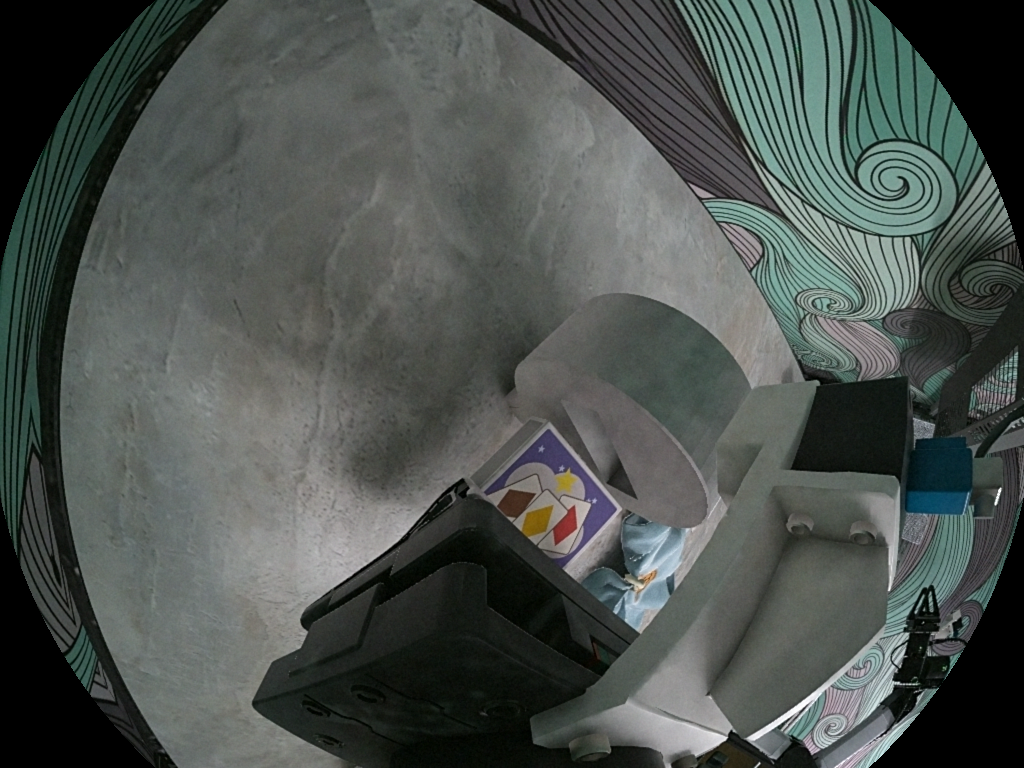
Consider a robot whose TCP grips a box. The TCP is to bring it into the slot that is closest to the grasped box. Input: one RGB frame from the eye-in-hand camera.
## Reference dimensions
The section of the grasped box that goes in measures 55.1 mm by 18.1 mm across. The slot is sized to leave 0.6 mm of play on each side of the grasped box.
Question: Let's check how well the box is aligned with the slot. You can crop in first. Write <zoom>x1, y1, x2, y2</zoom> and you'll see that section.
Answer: <zoom>470, 350, 670, 550</zoom>
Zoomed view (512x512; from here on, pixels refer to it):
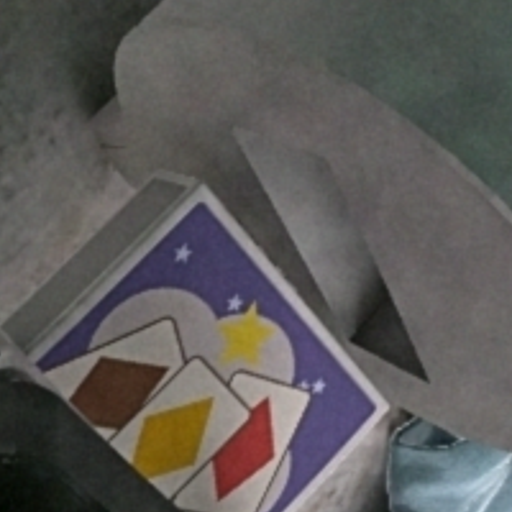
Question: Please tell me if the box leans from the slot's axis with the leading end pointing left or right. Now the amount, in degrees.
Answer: 2° right
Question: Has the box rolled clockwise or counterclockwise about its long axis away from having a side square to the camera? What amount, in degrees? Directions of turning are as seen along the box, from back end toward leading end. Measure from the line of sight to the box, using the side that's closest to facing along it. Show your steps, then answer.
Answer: Across its leading end, its midline runs from [180, 171] to [365, 390]
Square to the camera, that would run from [162, 178] to [399, 400]
So it's rolled about 29° clockwise
Answer: 29° clockwise
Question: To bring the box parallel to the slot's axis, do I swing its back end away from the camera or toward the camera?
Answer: Toward
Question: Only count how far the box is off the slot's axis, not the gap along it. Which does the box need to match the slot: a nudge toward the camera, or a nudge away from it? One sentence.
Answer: It needs a nudge toward the camera.
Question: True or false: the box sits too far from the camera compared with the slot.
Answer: True
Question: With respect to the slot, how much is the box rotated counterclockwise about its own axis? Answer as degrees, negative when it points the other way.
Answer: 19
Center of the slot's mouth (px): [340, 266]
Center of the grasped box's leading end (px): [281, 289]
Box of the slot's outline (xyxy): [227, 122, 431, 384]
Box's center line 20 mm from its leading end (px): [197, 376]
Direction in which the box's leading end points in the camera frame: [0.71, -0.67, 0.23]
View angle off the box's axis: 78°
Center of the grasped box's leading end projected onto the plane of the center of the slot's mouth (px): [299, 268]
